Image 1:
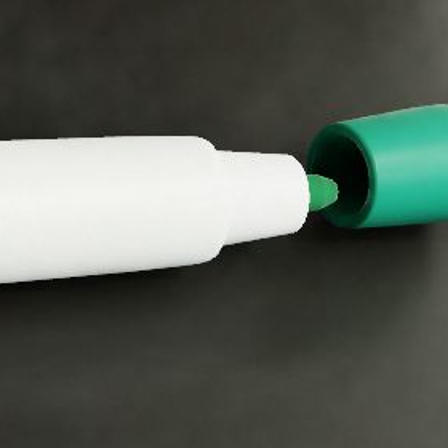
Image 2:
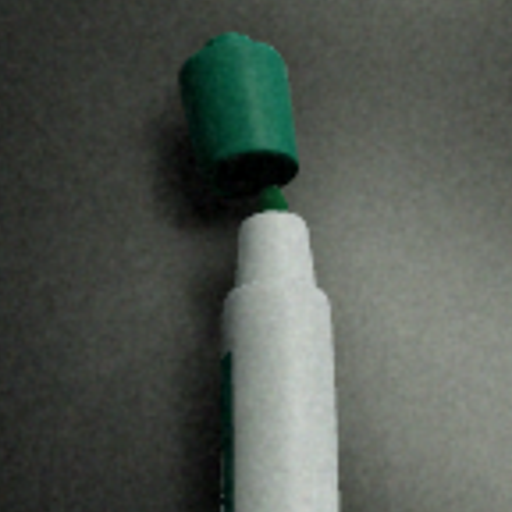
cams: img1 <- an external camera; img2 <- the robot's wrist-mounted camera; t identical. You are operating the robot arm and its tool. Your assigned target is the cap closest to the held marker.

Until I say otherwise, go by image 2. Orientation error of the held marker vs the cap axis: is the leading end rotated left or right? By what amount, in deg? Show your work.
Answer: Leading end at [272, 190]
50 mm back along its center line: [279, 474]
If it were straight, that would be at [310, 472]
The difference has a component of 31.2 px left
At about 6.47 px/mm, that's 31.2 / 6.47 = 4.8 mm
Its tail end leans asin(4.8 / 50) = 6° that way, so its leading end points right
Answer: 6° right
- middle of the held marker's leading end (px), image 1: [333, 191]
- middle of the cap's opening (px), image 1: [339, 176]
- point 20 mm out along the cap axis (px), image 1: [223, 191]
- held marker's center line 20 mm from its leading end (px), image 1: [208, 198]
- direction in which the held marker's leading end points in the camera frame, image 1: [0.91, -0.04, 0.42]
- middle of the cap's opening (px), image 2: [250, 175]
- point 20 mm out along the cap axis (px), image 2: [265, 279]
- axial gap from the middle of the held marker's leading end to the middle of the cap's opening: 3.3 mm
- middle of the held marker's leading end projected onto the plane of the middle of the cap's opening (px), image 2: [269, 173]
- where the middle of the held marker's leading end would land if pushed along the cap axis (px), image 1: [351, 188]
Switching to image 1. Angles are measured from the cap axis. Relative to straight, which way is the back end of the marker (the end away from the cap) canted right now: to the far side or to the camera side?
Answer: Far side
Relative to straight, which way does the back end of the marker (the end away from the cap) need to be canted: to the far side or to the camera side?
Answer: Camera side
